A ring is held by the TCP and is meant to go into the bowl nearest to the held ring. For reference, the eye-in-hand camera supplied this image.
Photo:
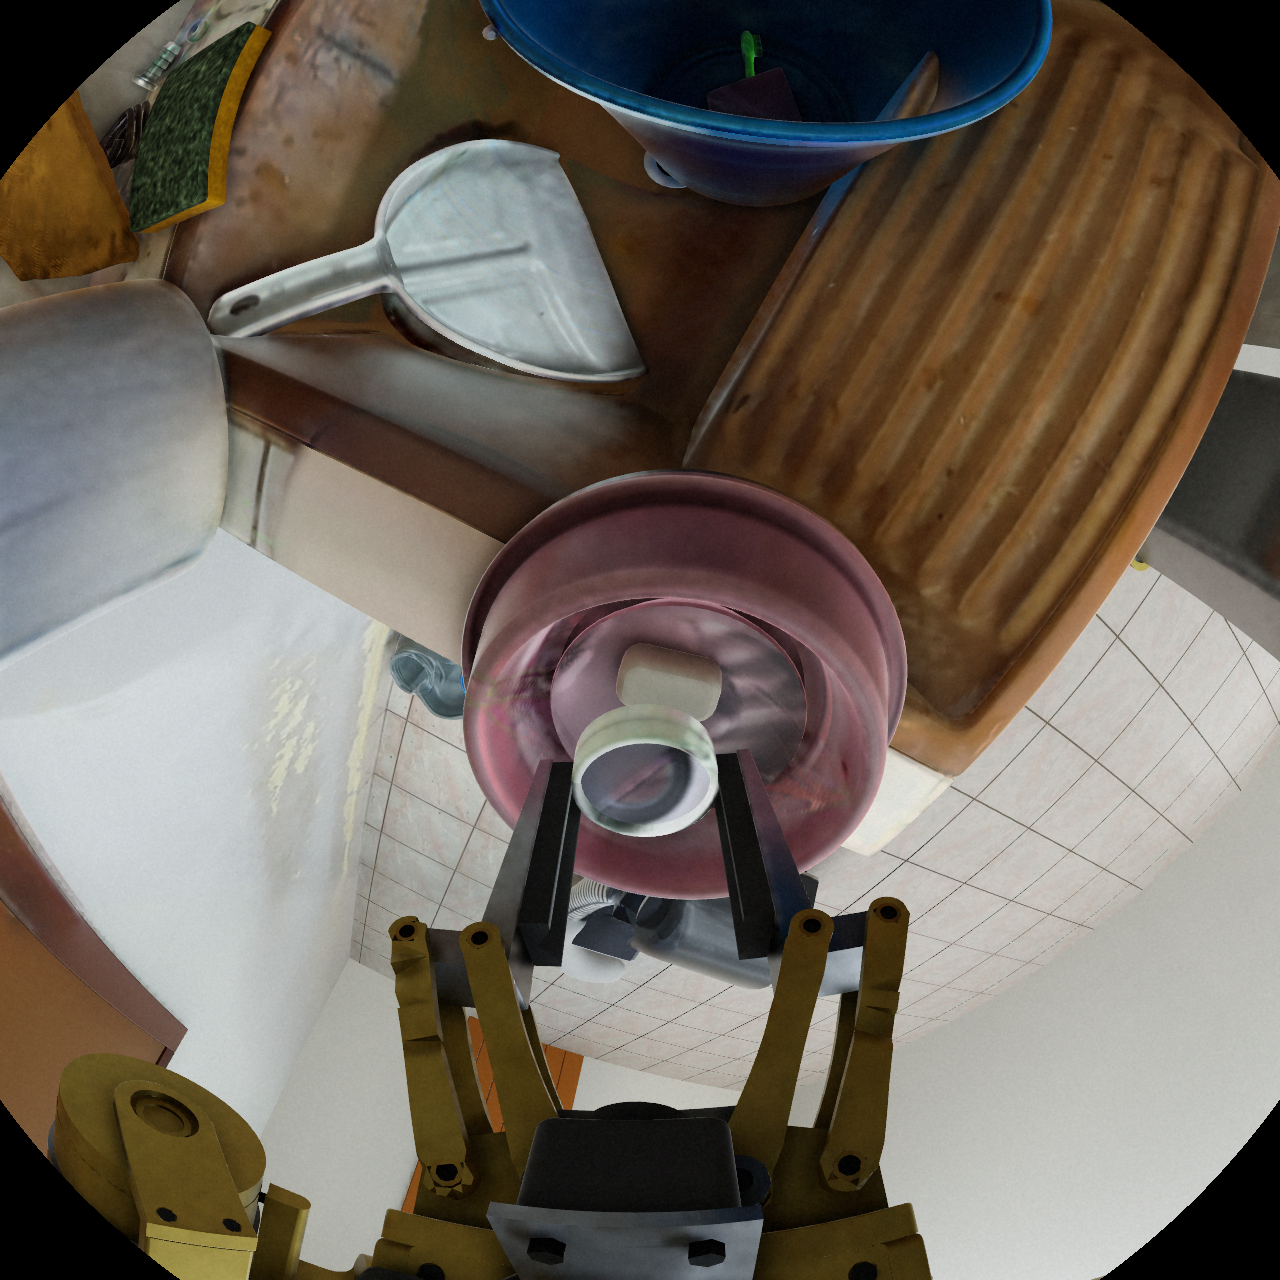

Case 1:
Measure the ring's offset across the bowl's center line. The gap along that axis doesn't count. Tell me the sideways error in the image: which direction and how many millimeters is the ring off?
Left, 9.8 mm
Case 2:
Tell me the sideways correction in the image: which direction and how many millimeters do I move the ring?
Right, 9.8 mm
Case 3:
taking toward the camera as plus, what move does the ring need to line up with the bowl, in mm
-17.8 mm
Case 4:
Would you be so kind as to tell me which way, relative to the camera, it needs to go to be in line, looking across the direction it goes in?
Away from the camera
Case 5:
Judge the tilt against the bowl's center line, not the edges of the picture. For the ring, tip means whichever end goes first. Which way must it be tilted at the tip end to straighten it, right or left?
right
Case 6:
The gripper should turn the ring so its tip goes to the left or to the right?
So the tip goes to the right.
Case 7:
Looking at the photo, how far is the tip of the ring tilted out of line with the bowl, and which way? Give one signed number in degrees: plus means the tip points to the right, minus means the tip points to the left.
-8°
